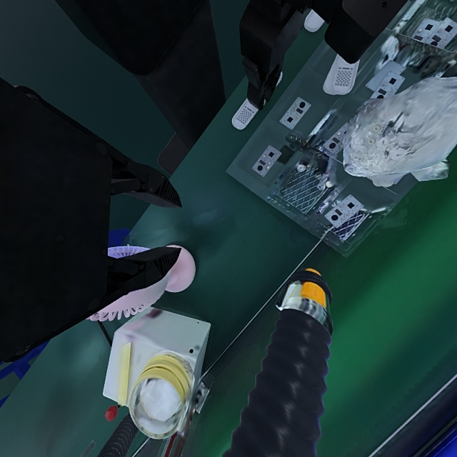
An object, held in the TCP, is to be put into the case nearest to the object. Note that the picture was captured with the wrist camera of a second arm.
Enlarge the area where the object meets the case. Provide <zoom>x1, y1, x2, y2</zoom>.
<zoom>180, 30, 310, 160</zoom>
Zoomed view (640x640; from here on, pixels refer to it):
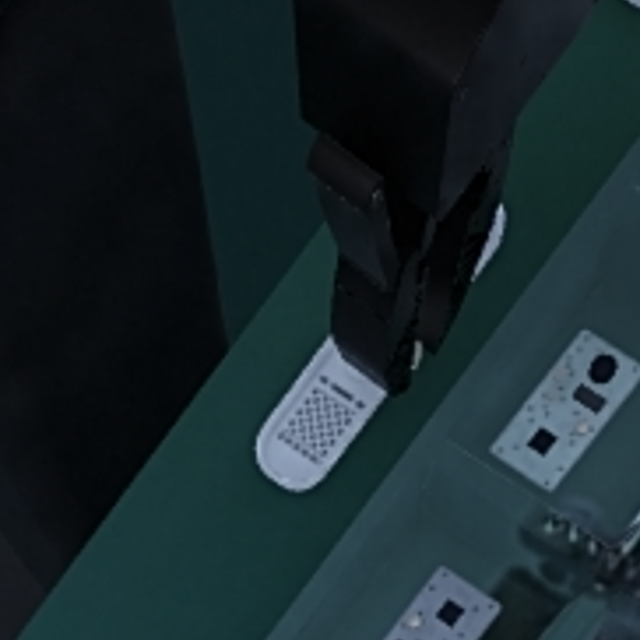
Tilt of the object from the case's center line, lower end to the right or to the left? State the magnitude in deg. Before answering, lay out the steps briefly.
Lower end at [400, 355]
10 mm back along its center line: [401, 336]
If it were straight, that would be at [402, 335]
The difference has a component of 0.2 px to the left
At about 2.31 px/mm, that's 0.2 / 2.31 = 0.1 mm
Its back end leans asin(0.1 / 10) = 1° that way, so its lower end points to the right
Final answer: right, 1°
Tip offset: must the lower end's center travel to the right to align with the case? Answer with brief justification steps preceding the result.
Lower end at [400, 355], case at [377, 335]
Gap along the axis ≈ 0.6 mm
Pushed straight in, it lands at [399, 356]
Its miss has a component of 24.2 px to the right
Scale that way ≈ 2.23 px/mm
Offset = 24.2 / 2.23 = 10.9 mm
Final answer: no
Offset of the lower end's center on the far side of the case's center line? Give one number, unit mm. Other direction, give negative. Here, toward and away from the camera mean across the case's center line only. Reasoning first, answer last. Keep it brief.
Lower end at [400, 355], case at [377, 335]
Gap along the axis ≈ 0.6 mm
Pushed straight in, it lands at [399, 356]
Its miss has a component of 21.3 px nearer to the camera
Scale that way ≈ 2.21 px/mm
Offset = 21.3 / 2.21 = 9.6 mm
Final answer: -9.6
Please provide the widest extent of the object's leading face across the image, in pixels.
44 px
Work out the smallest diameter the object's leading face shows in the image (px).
39 px
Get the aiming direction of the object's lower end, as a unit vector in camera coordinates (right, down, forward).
[0.14, -0.02, 0.99]
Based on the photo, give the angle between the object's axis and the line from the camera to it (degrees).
39°
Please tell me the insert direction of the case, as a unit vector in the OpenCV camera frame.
[0.13, 0.00, 0.99]
